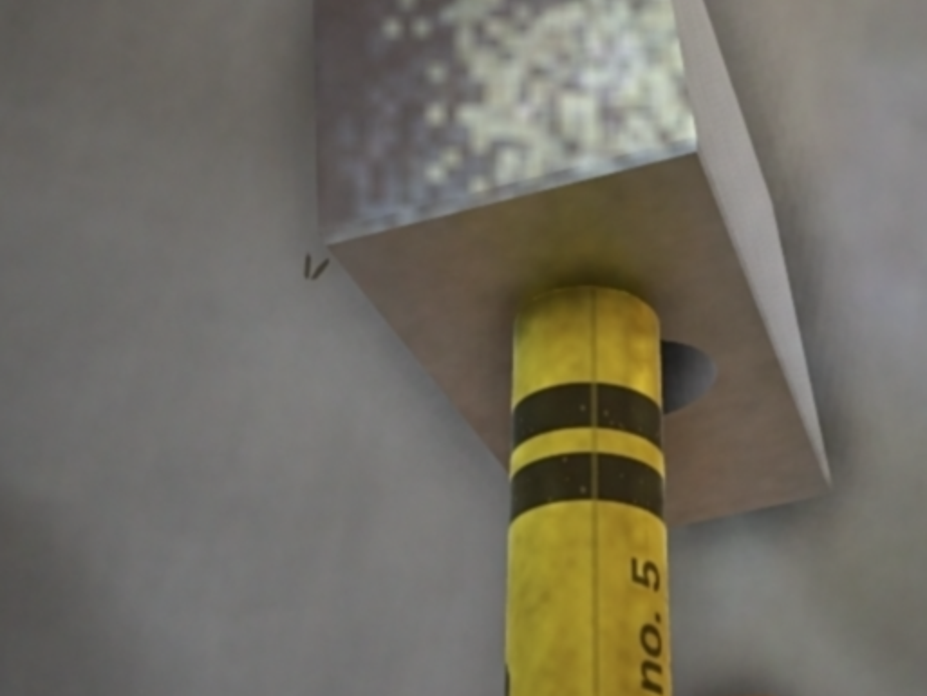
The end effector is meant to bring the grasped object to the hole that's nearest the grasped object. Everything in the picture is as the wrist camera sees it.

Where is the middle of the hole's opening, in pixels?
[631, 383]
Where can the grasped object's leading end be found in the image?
[586, 320]
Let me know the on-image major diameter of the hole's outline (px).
171
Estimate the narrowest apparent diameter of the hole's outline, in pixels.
79
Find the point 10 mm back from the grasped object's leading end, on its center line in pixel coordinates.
[587, 483]
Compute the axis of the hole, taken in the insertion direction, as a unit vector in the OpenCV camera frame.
[-0.11, -0.82, 0.57]
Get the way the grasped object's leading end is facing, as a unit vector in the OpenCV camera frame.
[0.00, -0.82, 0.57]
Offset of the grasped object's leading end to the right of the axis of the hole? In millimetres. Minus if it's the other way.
-2.1
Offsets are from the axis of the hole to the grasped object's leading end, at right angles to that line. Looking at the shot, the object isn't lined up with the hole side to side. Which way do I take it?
Right
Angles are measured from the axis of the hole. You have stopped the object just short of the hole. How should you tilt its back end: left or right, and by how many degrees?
Right, 6°
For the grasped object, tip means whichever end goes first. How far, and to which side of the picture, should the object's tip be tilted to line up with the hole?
6° to the left
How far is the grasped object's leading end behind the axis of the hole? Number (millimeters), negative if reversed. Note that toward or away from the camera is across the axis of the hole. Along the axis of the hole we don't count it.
-9.3
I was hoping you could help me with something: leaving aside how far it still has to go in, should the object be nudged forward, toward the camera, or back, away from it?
back
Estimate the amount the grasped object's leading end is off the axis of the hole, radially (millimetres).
9.5
